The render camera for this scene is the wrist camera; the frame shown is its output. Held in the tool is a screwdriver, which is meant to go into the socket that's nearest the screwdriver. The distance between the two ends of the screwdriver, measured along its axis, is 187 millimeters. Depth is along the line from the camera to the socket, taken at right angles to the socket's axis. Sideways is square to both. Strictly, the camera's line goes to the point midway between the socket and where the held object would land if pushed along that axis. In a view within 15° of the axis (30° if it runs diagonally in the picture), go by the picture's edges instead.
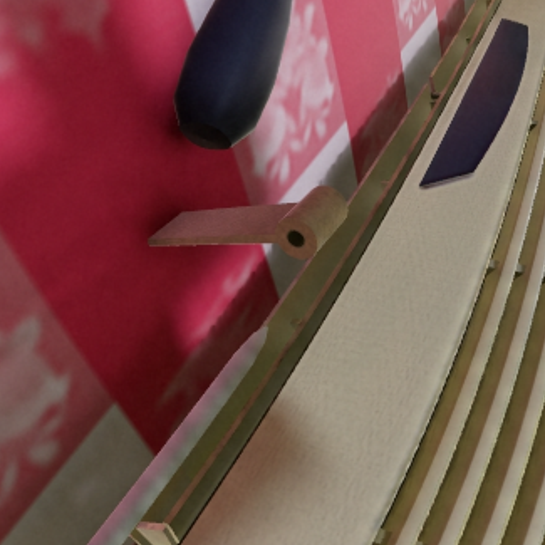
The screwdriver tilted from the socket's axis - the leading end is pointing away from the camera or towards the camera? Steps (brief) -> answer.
Leading end at (266, 327)
50 mm back along its center line: (149, 485)
If it were straight, that would be at (129, 483)
The difference has a component of 10.1 px towards the camera
At about 1.79 px/mm, that's 10.1 / 1.79 = 5.6 mm
Its back end leans asin(5.6 / 50) = 6° that way, so its leading end points away from the camera
So: away
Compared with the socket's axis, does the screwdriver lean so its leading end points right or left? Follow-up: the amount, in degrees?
left, 3 degrees
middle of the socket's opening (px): (295, 238)
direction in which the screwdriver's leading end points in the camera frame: [0.47, -0.53, 0.70]
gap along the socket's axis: 28.0 mm
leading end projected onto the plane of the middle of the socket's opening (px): (320, 264)
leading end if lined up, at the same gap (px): (239, 298)
